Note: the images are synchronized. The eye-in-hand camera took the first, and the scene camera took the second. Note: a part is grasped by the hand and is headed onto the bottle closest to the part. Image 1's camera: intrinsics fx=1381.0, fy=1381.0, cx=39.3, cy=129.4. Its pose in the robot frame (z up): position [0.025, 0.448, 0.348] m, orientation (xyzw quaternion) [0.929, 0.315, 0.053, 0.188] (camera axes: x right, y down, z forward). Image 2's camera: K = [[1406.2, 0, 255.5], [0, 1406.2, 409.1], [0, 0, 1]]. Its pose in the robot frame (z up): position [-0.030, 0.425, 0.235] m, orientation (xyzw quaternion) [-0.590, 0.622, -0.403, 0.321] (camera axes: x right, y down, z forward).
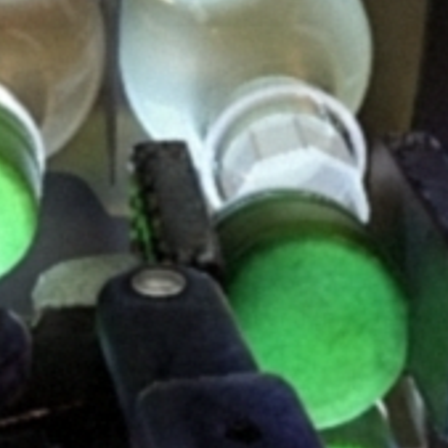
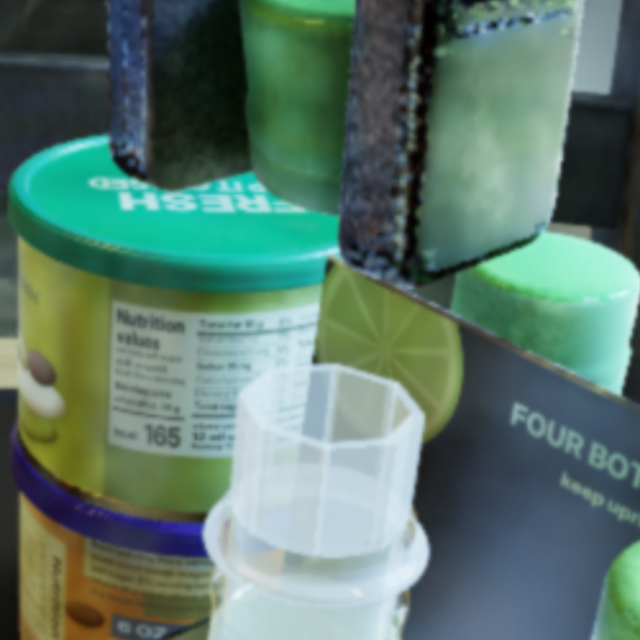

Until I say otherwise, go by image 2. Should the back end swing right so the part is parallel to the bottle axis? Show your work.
Leading end at x=387, y=154
10 mm back along its center line: x=382, y=53
If it were straight, that would be at x=400, y=48
The difference has a component of 17.2 px left
At about 10.98 px/mm, that's 17.2 / 10.98 = 1.6 mm
Its back end leans asin(1.6 / 10) = 9° that way, so its leading end points right
Answer: yes
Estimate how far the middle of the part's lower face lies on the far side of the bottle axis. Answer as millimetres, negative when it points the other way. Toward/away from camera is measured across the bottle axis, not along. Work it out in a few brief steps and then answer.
Image 2: leading end at x=387, y=154, bottle at x=331, y=404
Image 1: leading end at x=279, y=285, bottle at x=299, y=210
Let g be the gap along the axis, d the offset away from image 2's camera, and s the offset to the right in image 2
s ≈ 2.7 mm
In image 2 it looks 24.2 mm out along the axis: 0.89 g + 0.46 d = 24.2
In image 1 it looks 8.1 mm out along the axis: 0.46 g + 0.84 d + 0.3 s = 8.1
Solving: g = 31.7 mm, d = -8.7 mm
Answer: -8.7
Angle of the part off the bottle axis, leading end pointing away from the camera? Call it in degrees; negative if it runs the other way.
9
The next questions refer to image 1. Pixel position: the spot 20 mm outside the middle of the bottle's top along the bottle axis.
x=322, y=275
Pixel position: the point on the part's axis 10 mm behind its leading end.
x=294, y=309
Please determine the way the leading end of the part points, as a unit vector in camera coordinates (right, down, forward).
[0.00, -0.18, 0.98]
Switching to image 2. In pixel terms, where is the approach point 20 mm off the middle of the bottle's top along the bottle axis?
x=350, y=236
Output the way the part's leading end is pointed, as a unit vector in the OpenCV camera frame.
[0.10, 0.81, 0.58]
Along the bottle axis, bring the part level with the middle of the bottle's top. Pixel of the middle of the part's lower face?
x=351, y=445
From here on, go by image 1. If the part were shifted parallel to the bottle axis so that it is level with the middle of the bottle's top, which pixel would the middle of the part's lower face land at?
x=249, y=179
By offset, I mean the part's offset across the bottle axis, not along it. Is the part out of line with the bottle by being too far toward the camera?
Yes
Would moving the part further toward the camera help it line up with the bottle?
No
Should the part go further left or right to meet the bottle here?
right
